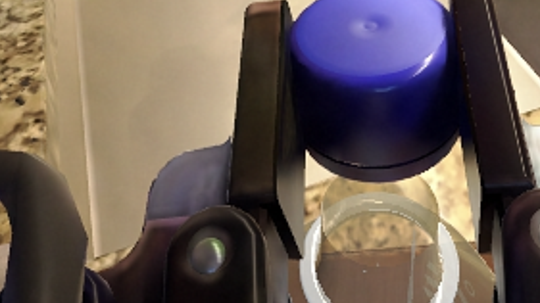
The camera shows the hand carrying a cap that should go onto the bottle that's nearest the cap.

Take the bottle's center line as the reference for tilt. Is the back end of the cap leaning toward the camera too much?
No

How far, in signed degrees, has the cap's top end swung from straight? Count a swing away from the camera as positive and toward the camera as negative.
+3.6°

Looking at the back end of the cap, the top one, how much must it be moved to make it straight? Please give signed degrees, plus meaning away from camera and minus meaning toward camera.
-3.6°

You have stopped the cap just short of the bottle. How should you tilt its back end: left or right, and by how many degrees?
Right, 4.1°

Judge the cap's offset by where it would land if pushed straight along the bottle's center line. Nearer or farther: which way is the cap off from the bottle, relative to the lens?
Farther

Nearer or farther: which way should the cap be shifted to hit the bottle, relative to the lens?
Nearer
